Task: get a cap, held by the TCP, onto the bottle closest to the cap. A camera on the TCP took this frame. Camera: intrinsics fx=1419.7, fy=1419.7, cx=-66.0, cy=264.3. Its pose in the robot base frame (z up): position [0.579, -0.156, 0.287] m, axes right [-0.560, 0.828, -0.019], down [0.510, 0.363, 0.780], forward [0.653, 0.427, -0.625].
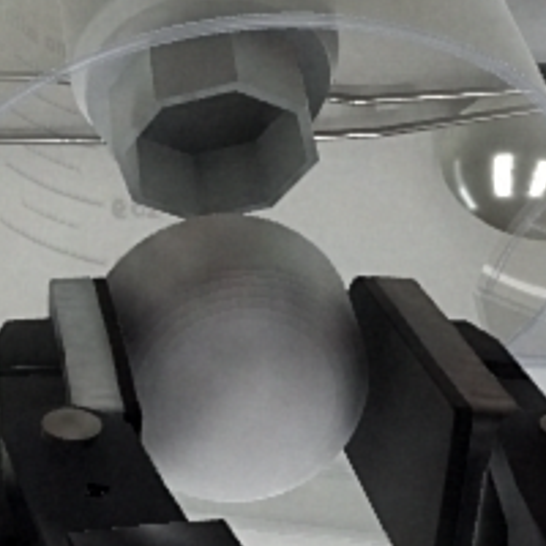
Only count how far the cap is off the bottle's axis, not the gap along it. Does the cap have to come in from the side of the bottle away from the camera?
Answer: Yes
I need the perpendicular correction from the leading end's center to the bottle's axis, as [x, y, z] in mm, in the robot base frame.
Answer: [-5.1, -1.4, 0.0]
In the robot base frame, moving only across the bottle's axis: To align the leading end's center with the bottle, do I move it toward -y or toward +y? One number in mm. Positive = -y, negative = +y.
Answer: 1
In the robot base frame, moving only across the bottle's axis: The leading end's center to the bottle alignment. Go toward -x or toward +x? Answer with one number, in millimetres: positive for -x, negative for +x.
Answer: 5
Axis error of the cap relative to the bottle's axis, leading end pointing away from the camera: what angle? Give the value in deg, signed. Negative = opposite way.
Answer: 29
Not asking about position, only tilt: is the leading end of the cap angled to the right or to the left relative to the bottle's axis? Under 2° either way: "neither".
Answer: Left
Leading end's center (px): (218, 340)
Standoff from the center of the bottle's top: 25 mm
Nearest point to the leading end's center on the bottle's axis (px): (238, 316)
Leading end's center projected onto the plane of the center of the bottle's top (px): (197, 182)
